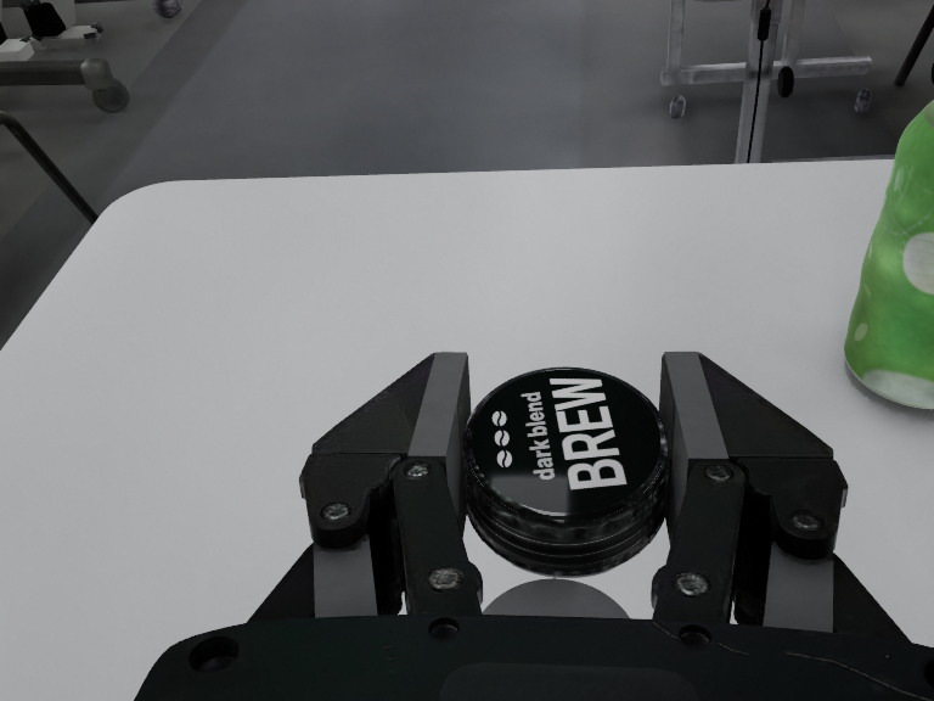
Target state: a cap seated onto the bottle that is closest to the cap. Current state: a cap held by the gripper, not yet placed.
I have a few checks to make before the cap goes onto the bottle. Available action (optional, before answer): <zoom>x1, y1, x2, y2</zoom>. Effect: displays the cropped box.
<zoom>330, 281, 750, 701</zoom>
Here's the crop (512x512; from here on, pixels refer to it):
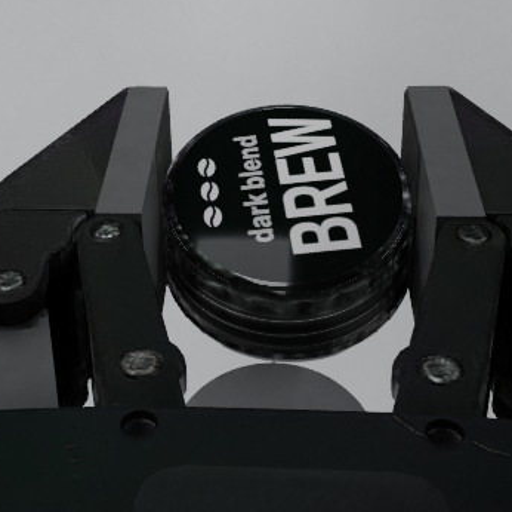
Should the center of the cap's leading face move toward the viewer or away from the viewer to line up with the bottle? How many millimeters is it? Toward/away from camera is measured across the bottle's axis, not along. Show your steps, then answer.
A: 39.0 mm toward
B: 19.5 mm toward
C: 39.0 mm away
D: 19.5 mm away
Lower end at [286, 262], bottle at [273, 452]
Gap along the axis ≈ 22.7 mm
Pushed straight on, it lands at [289, 348]
Its miss has a component of 103.1 px away from the viewer
Scale that way ≈ 5.28 px/mm
Offset = 103.1 / 5.28 = 19.5 mm
Answer: B
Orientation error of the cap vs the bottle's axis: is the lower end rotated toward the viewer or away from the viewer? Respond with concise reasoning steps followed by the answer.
Lower end at [286, 262]
10 mm back along its center line: [286, 222]
If it were straight, that would be at [285, 219]
The difference has a component of 2.5 px toward the viewer
At about 4.93 px/mm, that's 2.5 / 4.93 = 0.5 mm
Its rear end leans asin(0.5 / 10) = 3° that way, so its lower end points away from the viewer
Answer: away
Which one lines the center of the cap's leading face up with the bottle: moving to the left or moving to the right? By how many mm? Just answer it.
3.4 mm left
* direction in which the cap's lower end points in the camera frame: [0.08, 0.72, 0.69]
